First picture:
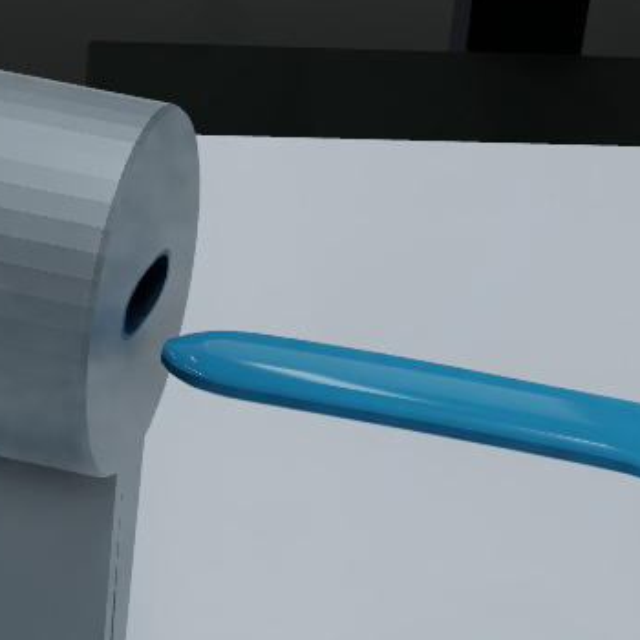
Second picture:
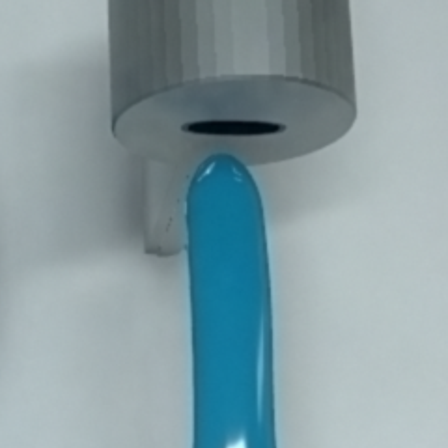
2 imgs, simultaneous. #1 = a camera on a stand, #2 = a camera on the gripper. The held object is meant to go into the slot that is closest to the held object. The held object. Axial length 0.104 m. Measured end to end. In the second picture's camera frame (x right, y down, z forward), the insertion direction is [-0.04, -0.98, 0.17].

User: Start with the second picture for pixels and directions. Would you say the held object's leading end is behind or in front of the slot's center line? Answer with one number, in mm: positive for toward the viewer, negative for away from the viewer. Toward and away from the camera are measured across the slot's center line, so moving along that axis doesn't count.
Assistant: -5

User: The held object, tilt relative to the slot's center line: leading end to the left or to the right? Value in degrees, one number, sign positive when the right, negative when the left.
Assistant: 0

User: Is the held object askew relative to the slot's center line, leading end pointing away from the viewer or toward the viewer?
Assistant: away

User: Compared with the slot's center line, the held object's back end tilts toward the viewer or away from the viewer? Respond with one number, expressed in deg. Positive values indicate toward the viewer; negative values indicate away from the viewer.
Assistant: 2
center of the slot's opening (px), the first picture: (146, 293)
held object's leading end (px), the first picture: (165, 350)
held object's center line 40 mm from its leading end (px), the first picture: (575, 426)
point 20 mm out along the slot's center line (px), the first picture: (350, 335)
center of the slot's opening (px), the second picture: (233, 128)
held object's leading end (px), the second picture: (221, 156)
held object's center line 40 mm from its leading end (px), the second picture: (233, 417)
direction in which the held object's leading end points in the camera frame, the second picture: [-0.04, -0.98, 0.20]
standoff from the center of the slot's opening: 3 mm
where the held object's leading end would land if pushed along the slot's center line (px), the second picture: (220, 140)
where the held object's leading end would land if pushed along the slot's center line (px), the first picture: (140, 345)
